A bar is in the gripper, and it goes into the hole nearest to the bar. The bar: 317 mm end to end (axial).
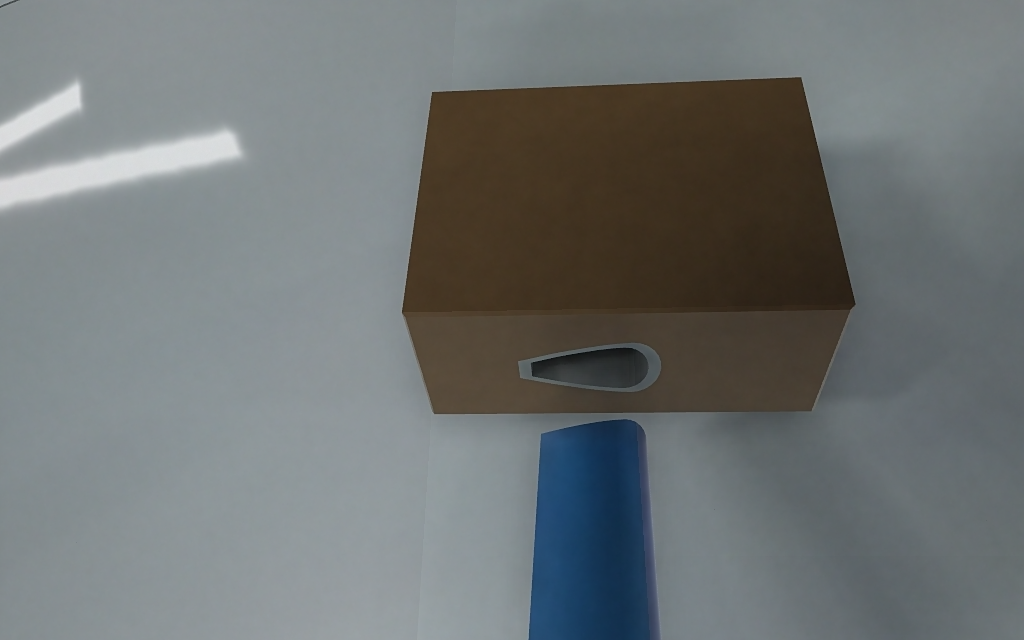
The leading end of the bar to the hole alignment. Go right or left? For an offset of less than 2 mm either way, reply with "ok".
ok

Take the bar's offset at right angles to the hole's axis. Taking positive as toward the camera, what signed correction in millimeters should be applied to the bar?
+1.6 mm

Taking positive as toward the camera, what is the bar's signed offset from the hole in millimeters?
-1.6 mm

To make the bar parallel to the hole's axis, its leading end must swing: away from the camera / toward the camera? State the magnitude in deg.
toward, 17°

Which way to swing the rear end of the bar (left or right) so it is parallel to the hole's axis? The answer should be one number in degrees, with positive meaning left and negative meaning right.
-1
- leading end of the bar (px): (593, 441)
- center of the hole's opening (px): (589, 368)
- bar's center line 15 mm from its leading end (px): (594, 537)
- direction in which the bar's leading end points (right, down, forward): [0.07, -0.60, 0.80]
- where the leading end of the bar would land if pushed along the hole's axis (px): (592, 375)
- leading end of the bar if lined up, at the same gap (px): (590, 435)
